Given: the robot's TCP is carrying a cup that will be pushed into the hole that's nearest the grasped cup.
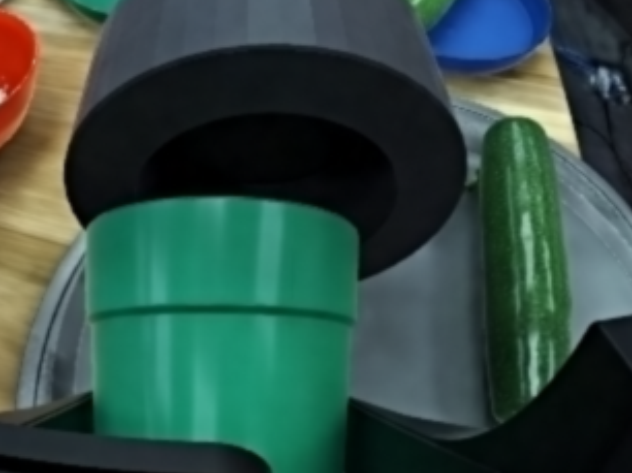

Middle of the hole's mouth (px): (266, 205)
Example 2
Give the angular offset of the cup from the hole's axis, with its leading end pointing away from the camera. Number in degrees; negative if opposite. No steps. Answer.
-16
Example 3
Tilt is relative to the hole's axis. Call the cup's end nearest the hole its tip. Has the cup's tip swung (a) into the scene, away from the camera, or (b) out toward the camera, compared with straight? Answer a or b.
b
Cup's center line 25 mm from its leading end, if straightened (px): (219, 323)
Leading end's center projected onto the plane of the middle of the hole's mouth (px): (222, 208)
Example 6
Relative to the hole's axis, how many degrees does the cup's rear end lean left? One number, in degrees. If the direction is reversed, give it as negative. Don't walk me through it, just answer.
0
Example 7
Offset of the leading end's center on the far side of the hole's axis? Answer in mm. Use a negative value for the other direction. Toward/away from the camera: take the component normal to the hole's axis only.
1.2
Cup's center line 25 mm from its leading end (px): (220, 331)
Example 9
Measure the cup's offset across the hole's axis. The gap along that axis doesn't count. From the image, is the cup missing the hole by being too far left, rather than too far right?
Yes
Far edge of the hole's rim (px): (263, 271)
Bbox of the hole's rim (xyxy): [134, 112, 398, 271]
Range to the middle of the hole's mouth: 17.7 cm
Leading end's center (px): (222, 243)
